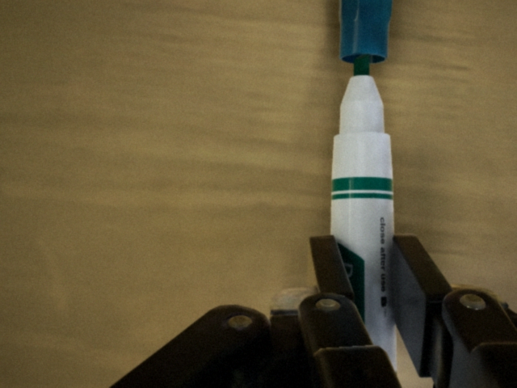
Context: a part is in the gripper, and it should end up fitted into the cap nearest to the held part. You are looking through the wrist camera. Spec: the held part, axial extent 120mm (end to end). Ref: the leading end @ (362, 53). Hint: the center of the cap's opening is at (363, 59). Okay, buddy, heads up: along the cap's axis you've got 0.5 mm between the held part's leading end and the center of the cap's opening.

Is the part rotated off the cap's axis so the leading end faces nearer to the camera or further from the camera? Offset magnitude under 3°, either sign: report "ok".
Further
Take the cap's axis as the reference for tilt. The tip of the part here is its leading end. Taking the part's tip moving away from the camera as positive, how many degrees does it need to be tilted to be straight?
-5°
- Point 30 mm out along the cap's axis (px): (359, 157)
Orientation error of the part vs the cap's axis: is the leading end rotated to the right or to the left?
Left
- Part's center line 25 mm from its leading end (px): (363, 139)
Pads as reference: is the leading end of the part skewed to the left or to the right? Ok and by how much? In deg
2° right
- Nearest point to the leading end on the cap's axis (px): (363, 60)
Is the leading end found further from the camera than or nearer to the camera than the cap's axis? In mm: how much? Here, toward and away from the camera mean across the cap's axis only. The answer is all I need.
10 mm nearer
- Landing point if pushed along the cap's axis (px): (362, 51)
